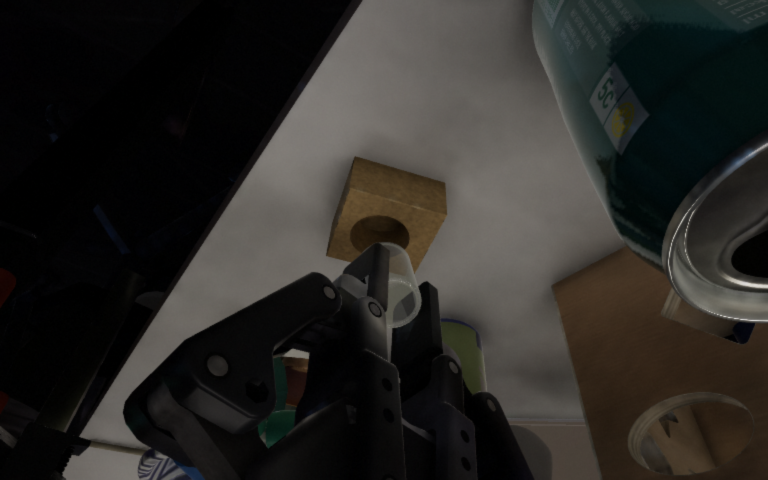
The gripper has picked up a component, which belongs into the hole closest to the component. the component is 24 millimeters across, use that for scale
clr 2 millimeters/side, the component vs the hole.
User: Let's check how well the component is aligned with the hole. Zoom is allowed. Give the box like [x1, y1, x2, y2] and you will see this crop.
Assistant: [310, 190, 480, 360]
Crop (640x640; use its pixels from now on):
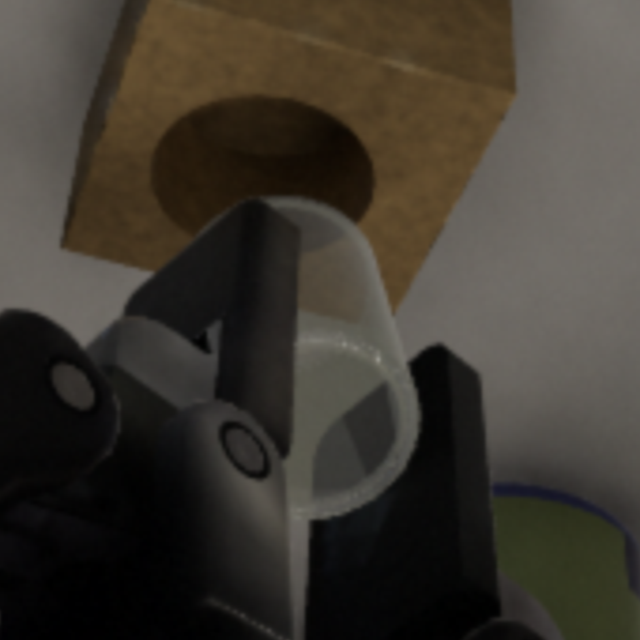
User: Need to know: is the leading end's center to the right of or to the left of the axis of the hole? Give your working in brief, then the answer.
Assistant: Leading end at (277, 288), hole at (262, 180)
Gap along the axis ≈ 17.0 mm
Pushed straight in, it lands at (285, 188)
Its miss has a component of 23.4 px right
Scale that way ≈ 8.03 px/mm
Offset = 23.4 / 8.03 = 2.9 mm
Answer: Right
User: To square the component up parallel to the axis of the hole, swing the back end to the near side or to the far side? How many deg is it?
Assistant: Far side, 21°
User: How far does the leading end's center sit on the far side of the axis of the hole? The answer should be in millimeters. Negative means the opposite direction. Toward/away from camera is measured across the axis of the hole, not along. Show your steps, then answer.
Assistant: Leading end at (277, 288), hole at (262, 180)
Gap along the axis ≈ 17.0 mm
Pushed straight in, it lands at (285, 188)
Its miss has a component of 6.2 px to the far side
Scale that way ≈ 5.76 px/mm
Offset = 6.2 / 5.76 = 1.1 mm
Answer: 1.1
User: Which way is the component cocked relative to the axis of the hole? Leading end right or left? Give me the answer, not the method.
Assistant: Left
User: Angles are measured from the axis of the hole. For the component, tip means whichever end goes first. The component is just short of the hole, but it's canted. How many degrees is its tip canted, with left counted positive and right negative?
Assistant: +8°
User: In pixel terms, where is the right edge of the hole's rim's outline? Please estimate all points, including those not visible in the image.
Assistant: (374, 188)
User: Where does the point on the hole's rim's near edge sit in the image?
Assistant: (268, 95)
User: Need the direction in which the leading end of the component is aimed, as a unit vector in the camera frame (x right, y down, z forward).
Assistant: [-0.11, -0.41, 0.91]
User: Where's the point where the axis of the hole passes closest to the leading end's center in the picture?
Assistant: (253, 280)
